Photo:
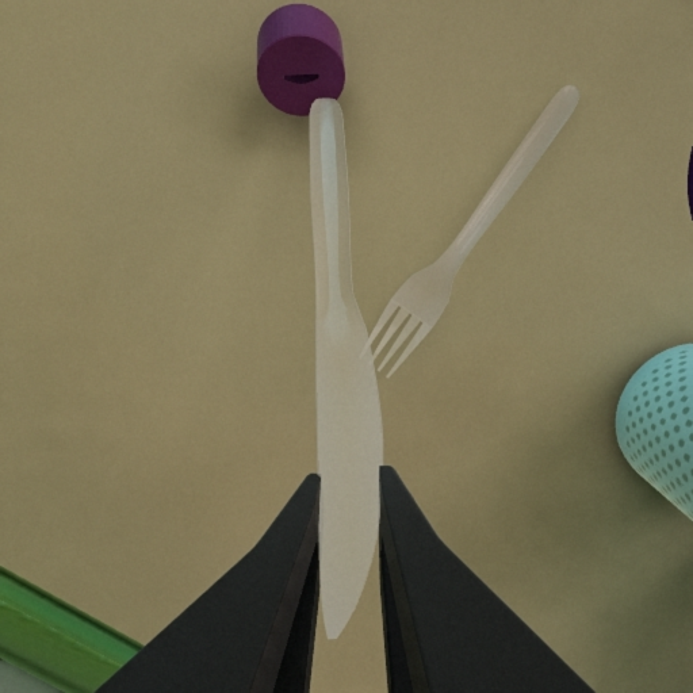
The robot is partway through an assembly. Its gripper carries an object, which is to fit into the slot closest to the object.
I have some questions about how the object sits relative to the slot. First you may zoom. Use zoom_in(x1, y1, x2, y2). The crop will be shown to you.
zoom_in(240, 40, 420, 220)
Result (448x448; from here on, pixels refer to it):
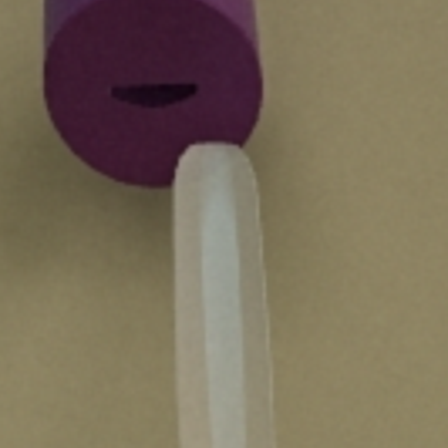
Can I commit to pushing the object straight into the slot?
No. Tilt the object's back end 4° further from the camera, pivoting on its leading end. Shift the object 8.0 mm to the left and 5.9 mm nearer to the camera. Then guide it straight in.
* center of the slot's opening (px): (154, 96)
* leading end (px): (212, 144)
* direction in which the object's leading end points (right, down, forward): [-0.06, -0.88, 0.47]
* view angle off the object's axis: 34°
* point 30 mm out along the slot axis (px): (161, 251)
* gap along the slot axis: 2.9 mm
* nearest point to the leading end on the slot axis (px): (154, 110)
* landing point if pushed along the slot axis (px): (211, 130)
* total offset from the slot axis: 9.9 mm
